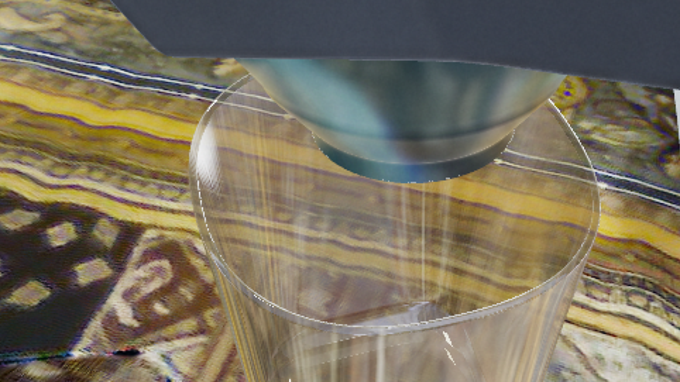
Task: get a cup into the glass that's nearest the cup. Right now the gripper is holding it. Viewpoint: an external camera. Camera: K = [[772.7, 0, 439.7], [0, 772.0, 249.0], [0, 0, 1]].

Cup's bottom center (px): (413, 122)
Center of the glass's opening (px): (395, 162)
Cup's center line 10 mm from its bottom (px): (412, 67)
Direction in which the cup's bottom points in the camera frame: [-0.01, 0.73, 0.68]
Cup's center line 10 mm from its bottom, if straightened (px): (416, 72)
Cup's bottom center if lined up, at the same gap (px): (396, 127)
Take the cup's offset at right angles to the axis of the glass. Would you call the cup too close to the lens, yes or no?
No
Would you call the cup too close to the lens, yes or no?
No
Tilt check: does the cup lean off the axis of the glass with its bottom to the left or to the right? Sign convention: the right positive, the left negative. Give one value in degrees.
4
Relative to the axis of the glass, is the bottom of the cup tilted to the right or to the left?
Right
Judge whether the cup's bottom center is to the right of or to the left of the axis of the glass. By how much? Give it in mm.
Right, 2.7 mm
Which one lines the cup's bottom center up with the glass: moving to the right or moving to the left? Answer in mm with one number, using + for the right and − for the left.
-2.7
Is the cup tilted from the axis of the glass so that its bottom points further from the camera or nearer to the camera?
Nearer
